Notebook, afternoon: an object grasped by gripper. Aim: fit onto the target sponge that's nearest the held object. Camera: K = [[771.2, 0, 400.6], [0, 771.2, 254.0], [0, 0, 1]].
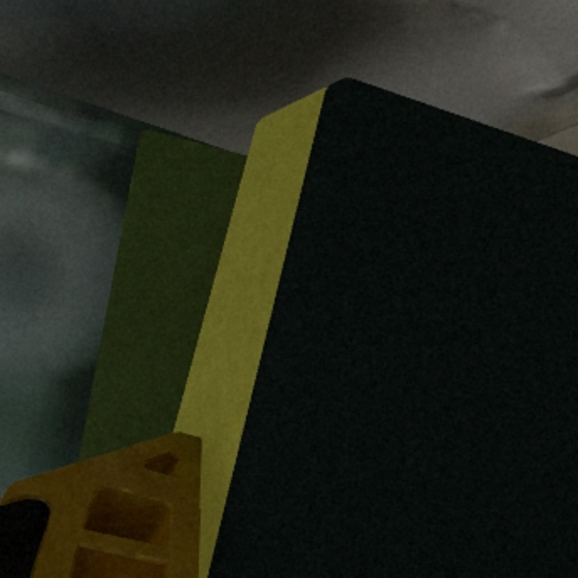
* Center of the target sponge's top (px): x=262, y=355
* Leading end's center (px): x=385, y=382
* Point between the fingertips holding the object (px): x=378, y=504
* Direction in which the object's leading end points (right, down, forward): [-0.45, 0.20, 0.87]
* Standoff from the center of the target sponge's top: 0.0429 m
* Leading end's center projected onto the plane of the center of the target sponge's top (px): x=284, y=391
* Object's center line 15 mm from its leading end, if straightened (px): x=430, y=378

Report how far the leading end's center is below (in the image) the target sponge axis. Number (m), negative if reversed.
0.0096

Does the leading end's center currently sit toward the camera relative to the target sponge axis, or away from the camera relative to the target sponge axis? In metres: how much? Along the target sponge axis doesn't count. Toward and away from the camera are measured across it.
0.0053 m away

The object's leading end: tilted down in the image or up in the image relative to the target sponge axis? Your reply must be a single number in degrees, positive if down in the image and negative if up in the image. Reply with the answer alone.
1

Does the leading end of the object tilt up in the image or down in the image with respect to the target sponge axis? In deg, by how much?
1° down

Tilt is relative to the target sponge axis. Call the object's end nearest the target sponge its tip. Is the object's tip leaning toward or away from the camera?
It's leaning away from the camera.
